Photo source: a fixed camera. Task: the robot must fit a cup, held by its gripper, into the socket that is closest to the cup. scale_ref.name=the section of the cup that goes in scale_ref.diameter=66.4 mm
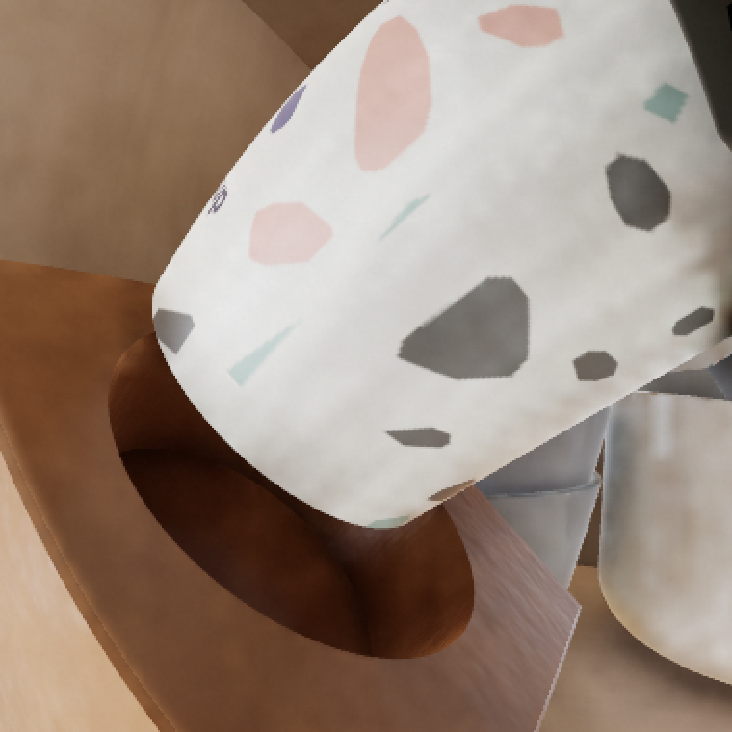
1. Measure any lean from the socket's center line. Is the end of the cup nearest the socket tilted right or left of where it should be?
left

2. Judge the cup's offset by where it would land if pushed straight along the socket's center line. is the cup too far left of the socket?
yes

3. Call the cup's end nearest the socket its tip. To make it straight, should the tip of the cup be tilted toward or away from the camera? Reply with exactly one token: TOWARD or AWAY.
TOWARD

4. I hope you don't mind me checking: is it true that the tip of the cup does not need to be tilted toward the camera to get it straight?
No

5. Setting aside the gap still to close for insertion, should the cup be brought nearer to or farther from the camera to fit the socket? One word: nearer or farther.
nearer
